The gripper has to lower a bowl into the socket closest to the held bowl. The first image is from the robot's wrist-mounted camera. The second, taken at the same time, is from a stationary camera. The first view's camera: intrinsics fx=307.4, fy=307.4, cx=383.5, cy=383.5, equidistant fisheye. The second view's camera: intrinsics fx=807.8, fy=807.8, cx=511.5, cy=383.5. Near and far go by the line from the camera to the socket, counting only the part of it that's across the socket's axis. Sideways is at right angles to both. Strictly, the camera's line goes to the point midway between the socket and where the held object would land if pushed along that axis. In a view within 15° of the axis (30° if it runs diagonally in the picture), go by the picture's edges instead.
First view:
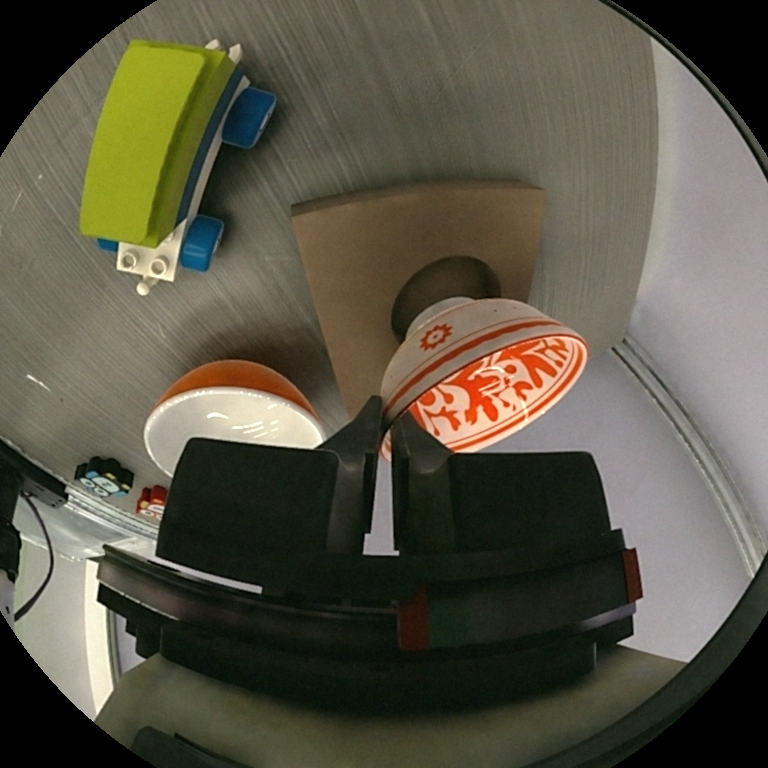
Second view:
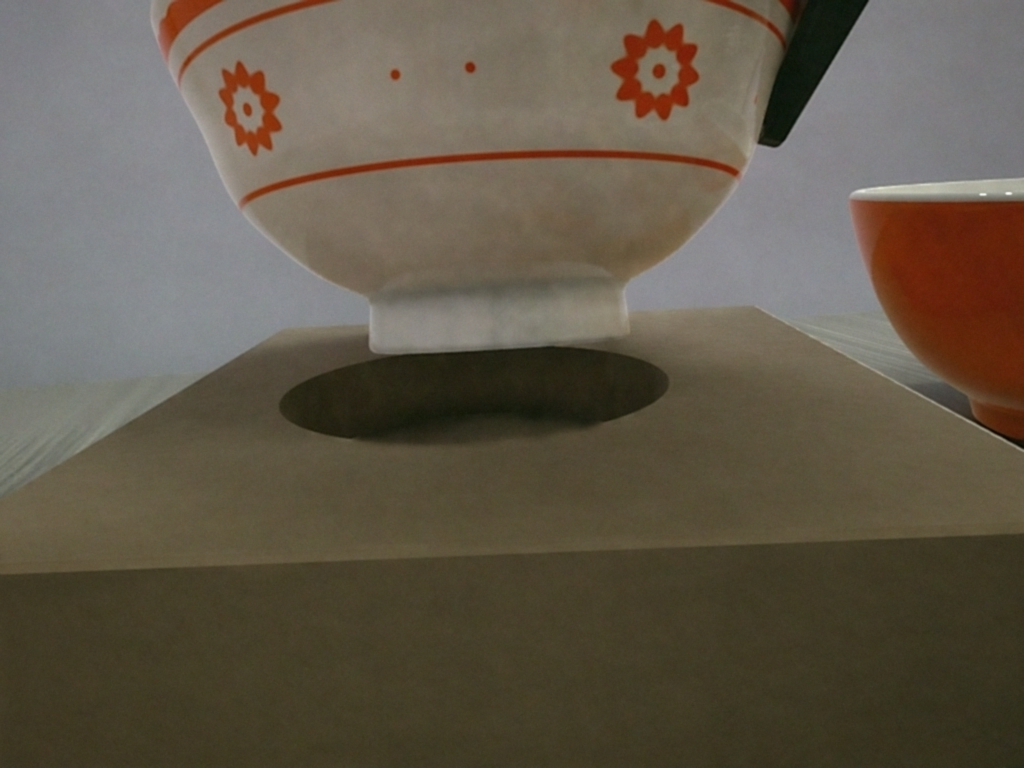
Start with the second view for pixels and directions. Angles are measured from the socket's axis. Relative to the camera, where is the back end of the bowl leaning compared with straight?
Away from the camera

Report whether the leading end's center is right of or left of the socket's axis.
right

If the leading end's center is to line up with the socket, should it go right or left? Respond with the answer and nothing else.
left

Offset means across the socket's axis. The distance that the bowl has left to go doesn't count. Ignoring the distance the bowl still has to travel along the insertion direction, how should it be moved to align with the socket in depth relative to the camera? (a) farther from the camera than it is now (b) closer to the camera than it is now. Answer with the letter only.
b

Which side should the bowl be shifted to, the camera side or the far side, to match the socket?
The camera side, 7.9 mm.
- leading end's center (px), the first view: (445, 329)
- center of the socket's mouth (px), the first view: (449, 311)
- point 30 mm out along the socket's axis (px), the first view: (473, 342)
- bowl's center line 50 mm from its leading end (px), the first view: (483, 399)
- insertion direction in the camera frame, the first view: [-0.26, -0.70, 0.66]
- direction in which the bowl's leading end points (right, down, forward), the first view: [-0.29, -0.80, 0.52]
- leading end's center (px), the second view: (500, 345)
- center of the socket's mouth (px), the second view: (475, 383)
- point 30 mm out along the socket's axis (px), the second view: (465, 221)
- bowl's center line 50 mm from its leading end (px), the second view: (484, 84)
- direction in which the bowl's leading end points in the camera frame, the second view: [0.06, 1.00, 0.08]
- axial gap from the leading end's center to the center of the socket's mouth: 5.5 mm
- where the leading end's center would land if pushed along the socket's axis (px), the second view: (501, 372)
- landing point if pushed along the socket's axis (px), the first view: (441, 324)
